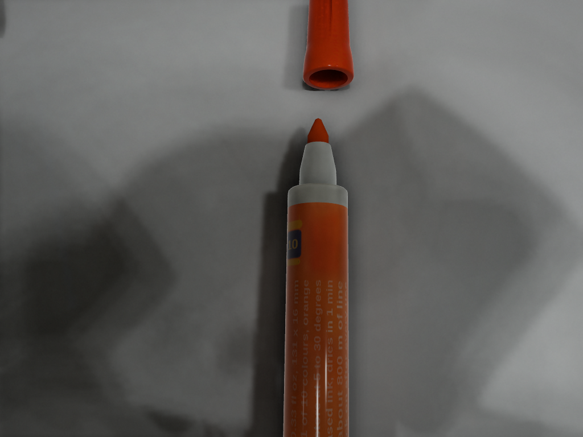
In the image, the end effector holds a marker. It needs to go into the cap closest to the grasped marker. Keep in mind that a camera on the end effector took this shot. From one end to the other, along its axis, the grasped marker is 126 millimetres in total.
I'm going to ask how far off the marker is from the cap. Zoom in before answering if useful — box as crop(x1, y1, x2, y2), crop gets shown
crop(230, 60, 410, 240)
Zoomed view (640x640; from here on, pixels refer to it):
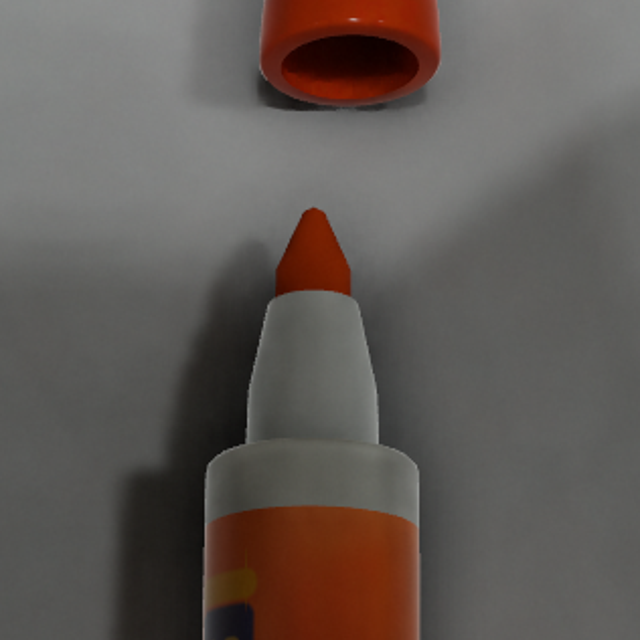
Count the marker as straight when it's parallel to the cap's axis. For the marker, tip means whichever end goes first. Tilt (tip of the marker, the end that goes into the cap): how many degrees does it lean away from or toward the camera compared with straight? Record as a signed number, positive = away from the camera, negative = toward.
3°
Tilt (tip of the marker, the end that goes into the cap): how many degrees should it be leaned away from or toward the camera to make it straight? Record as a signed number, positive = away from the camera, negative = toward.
-3°
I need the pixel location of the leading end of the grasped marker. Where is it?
x=313, y=207
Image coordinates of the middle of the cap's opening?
x=349, y=68
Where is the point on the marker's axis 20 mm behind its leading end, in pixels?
x=312, y=445
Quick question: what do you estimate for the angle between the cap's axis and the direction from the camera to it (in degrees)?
64
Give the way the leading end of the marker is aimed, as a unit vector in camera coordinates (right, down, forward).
[0.02, -0.98, 0.22]
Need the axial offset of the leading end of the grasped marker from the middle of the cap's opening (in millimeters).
11.9
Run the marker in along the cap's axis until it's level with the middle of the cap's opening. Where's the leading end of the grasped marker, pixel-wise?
x=315, y=68
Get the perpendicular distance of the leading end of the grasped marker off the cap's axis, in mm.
2.8
